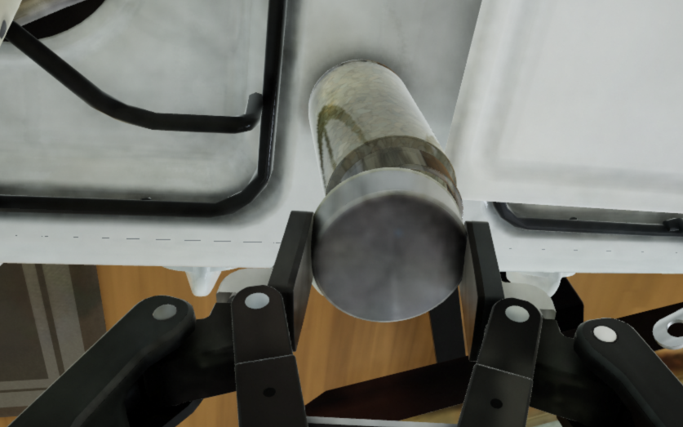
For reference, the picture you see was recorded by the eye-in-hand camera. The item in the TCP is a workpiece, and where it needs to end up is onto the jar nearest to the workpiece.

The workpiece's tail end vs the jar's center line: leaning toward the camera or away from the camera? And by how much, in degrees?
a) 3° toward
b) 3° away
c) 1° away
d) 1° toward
a
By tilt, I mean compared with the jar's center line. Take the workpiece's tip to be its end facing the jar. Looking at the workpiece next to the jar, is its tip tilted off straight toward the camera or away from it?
Its tip is tilted off away from the camera.
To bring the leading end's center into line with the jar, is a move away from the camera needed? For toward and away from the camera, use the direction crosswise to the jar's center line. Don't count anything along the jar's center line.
No
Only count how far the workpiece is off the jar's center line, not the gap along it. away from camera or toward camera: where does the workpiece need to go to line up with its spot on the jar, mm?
toward camera, 1 mm
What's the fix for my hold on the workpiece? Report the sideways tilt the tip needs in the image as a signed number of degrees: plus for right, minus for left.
-4°
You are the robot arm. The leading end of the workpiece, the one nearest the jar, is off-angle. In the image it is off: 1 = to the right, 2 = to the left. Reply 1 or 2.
1
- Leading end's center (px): (386, 234)
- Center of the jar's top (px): (401, 221)
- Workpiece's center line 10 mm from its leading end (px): (390, 253)
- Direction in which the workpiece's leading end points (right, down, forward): [-0.12, -0.47, 0.88]
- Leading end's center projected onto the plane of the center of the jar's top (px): (384, 229)
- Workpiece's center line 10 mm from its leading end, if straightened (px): (393, 254)
